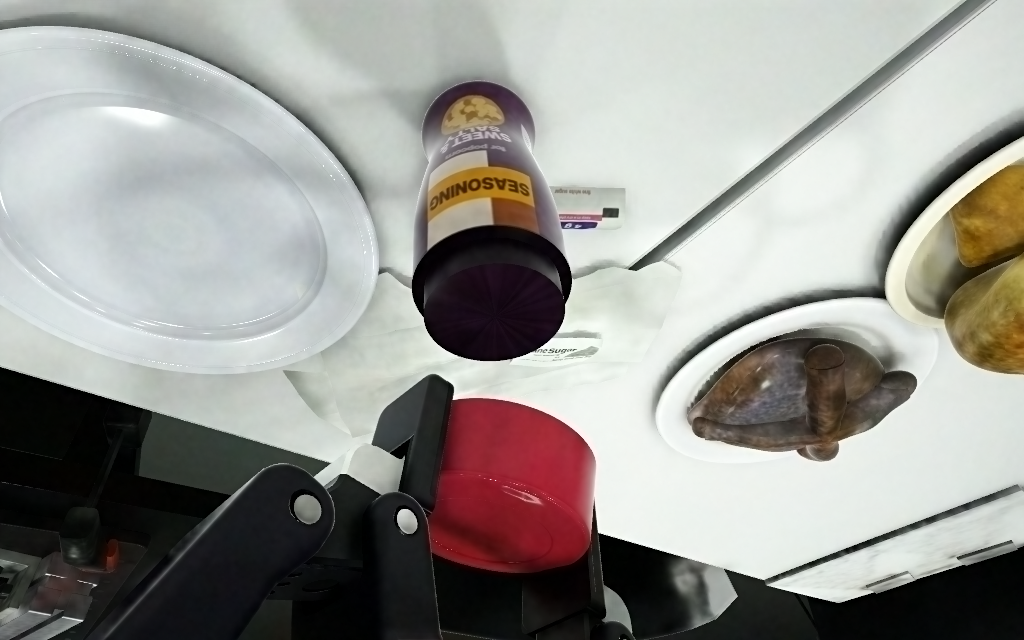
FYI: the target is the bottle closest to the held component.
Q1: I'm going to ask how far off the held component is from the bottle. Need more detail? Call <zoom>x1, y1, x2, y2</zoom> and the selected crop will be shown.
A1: <zoom>280, 150, 700, 570</zoom>
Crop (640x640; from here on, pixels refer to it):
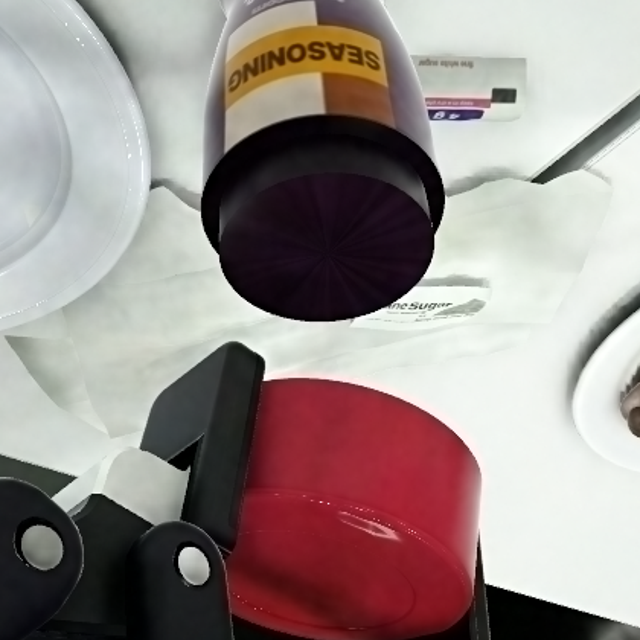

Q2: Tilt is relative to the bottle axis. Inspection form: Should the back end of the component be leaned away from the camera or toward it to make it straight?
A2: The back end should be leaned 2.6° away from the camera.

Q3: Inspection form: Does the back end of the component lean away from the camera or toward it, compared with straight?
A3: The back end leans 2.6° toward the camera.

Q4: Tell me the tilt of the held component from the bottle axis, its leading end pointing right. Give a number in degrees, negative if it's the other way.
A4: +14.4

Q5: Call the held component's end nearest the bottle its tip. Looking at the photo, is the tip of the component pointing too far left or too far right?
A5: It's pointing too far right.

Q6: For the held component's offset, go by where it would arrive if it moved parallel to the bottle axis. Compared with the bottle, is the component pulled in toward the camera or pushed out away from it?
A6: Pushed out

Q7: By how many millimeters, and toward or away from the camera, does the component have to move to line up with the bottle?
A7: 9.2 mm toward the camera.

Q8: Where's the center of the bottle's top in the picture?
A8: (327, 253)

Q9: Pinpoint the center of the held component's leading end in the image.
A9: (335, 467)

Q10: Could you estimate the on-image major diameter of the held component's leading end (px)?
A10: 292 px

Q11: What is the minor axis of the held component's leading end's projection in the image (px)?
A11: 155 px

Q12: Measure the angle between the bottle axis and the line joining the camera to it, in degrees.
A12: 46.8 degrees

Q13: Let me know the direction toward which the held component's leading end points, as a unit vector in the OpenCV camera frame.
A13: [0.17, -0.70, 0.70]

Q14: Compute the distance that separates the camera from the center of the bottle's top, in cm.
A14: 16.9 cm

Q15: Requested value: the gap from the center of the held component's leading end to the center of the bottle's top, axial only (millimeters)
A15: 41.2 mm

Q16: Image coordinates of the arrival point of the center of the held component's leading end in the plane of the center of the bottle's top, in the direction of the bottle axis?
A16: (321, 285)

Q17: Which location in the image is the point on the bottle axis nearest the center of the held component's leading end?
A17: (344, 437)
